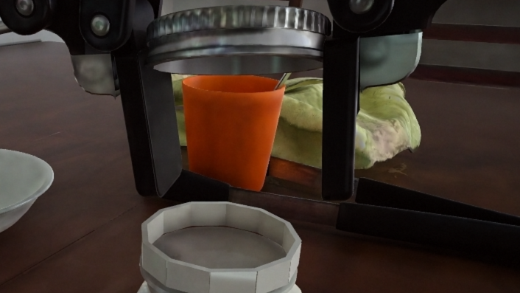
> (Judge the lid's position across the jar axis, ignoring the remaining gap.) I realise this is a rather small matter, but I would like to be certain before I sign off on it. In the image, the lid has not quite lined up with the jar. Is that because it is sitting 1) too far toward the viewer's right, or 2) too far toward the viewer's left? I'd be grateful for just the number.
1
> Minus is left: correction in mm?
-1 mm
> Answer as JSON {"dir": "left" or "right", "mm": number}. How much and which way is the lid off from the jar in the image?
{"dir": "right", "mm": 1}
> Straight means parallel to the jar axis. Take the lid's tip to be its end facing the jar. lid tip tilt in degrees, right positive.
3.0
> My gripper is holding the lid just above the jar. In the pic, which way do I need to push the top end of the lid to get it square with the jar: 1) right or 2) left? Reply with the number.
1
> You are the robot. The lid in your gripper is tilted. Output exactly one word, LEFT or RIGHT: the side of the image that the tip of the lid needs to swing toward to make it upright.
LEFT
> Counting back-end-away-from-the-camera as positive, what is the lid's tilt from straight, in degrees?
14.6 degrees
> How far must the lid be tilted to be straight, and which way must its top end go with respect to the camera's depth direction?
14.6 degrees, top end toward the camera
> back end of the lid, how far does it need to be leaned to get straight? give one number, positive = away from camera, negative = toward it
-14.6°
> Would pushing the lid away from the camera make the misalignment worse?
Yes
